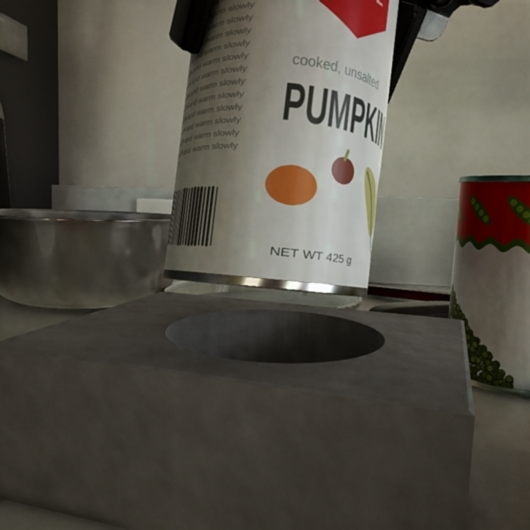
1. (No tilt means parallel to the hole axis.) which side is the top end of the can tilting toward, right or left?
right

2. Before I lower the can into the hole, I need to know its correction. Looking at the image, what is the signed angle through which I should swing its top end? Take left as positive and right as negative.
4°

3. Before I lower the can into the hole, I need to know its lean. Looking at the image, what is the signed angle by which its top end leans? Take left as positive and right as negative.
-4°

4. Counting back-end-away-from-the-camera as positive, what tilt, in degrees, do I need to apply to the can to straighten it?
-9 degrees

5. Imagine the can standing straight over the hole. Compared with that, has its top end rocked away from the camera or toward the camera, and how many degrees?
Away from the camera, 9 degrees.

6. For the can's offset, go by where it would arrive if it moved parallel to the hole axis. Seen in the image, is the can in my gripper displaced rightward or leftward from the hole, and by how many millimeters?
Leftward, 4 mm

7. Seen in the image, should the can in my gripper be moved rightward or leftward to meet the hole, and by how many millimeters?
Rightward, 4 mm

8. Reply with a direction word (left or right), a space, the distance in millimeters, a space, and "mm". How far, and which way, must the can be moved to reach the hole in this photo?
right 4 mm
